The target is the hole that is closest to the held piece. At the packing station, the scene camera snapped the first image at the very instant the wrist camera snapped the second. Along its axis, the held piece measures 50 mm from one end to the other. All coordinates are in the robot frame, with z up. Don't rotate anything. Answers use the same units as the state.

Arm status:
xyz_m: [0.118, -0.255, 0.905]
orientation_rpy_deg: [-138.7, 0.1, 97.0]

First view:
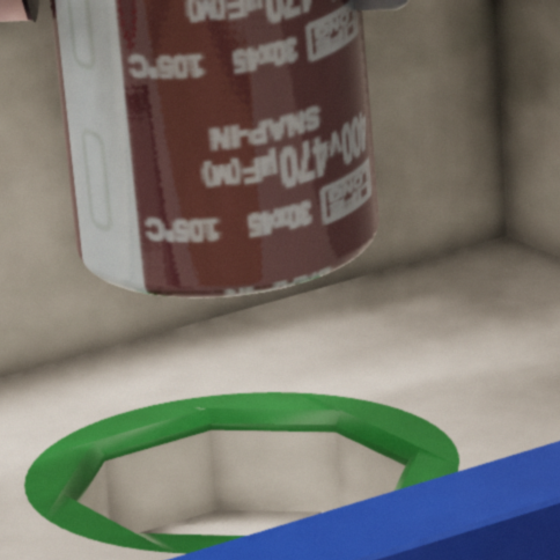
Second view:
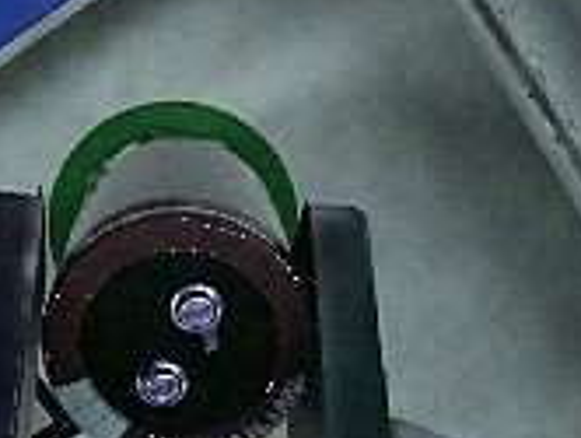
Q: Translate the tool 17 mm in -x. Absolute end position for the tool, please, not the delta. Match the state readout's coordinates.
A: [0.101, -0.255, 0.905]
